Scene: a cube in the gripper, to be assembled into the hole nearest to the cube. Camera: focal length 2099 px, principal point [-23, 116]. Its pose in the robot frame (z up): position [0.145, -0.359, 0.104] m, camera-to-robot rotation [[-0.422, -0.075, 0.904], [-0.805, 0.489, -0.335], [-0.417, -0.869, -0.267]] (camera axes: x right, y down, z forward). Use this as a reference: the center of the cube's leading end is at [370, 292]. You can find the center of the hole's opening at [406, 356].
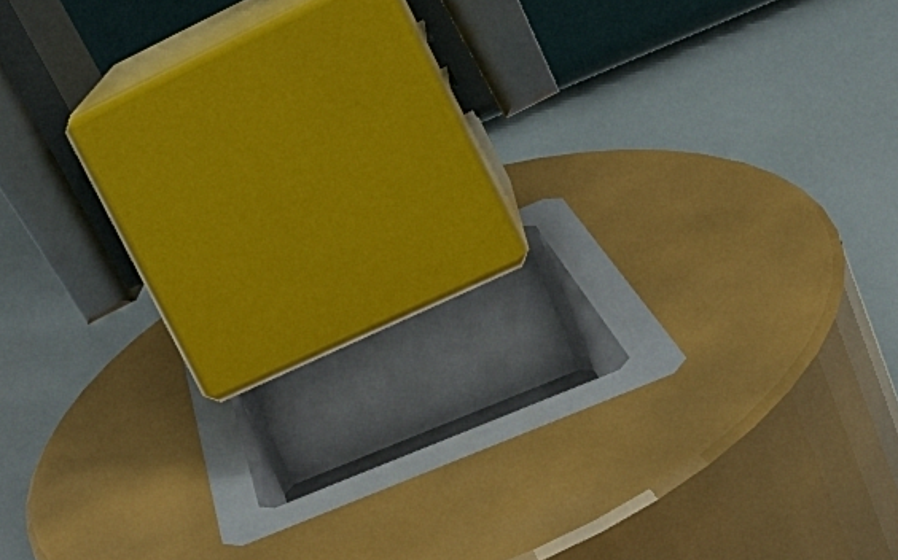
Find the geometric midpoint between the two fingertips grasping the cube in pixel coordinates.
[308, 166]
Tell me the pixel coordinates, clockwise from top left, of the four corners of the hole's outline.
[218, 350], [532, 220], [634, 363], [260, 513]
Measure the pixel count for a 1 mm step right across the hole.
11.6
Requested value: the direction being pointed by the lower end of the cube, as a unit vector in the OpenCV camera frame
[0.46, 0.88, 0.06]
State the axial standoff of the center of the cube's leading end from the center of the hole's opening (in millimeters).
6.0 mm
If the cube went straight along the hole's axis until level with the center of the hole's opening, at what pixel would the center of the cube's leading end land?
[395, 349]
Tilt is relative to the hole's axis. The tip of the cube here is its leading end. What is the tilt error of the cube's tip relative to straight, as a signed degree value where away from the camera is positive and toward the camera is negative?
-11°
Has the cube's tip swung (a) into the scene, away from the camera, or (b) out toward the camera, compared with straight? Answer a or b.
b
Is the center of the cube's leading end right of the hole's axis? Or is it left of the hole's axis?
left
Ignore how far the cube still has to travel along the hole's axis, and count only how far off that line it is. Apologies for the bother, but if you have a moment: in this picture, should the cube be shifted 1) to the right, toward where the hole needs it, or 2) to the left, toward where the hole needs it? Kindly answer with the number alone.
1
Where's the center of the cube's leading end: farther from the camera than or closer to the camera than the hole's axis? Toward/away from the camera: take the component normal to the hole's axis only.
farther
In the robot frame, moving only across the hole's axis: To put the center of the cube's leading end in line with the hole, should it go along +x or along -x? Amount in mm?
-x, 2.1 mm
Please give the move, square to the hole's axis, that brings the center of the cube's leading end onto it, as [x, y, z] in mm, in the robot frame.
[-2.1, 0.4, 0.0]
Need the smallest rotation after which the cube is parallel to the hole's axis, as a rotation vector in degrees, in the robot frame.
[-2, -12, 0]
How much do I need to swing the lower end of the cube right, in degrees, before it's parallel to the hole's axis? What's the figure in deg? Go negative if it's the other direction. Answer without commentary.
-4
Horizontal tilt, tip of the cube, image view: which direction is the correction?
Left
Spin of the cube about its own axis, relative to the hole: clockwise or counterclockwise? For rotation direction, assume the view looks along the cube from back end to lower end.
clockwise
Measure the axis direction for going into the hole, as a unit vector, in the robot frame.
[0.00, 0.00, -1.00]
